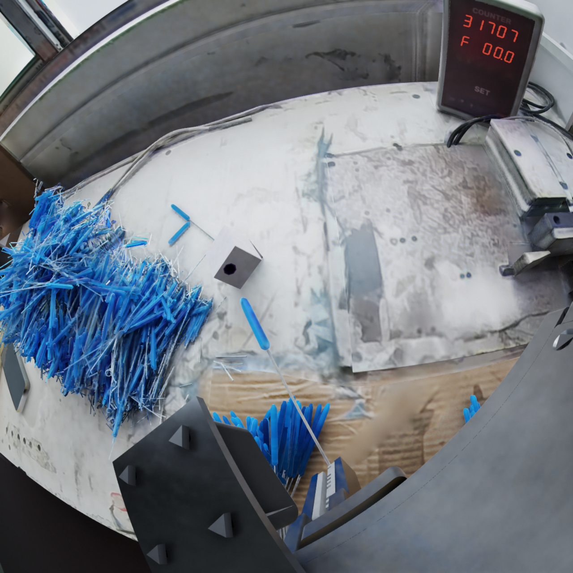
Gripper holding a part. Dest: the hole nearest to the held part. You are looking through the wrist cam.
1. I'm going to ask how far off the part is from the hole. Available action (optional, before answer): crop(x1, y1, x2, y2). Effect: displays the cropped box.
crop(180, 240, 280, 340)
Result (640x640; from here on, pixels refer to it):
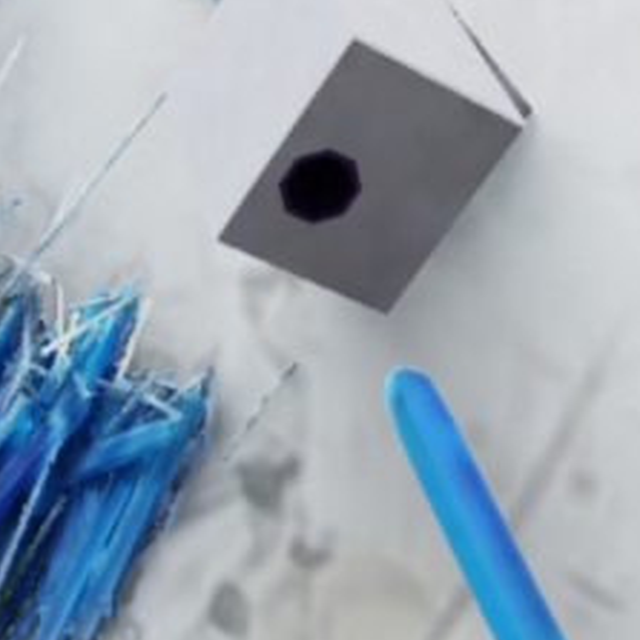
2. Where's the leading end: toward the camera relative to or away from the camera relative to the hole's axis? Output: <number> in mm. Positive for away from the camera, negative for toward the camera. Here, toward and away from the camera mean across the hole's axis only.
7.2
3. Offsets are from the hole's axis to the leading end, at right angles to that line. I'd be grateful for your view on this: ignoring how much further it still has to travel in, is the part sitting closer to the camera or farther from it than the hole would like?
farther
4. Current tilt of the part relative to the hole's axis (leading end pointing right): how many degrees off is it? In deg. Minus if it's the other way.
-1
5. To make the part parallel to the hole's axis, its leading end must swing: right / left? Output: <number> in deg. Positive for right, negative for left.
1
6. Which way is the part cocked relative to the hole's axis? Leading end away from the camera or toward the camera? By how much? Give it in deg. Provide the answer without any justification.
9° toward
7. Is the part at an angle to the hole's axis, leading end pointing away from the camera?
no
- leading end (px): (400, 376)
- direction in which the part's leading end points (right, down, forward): [-0.42, -0.65, 0.63]
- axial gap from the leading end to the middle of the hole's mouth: 29.5 mm
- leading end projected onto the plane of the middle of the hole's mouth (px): (337, 233)
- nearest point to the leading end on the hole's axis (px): (381, 326)
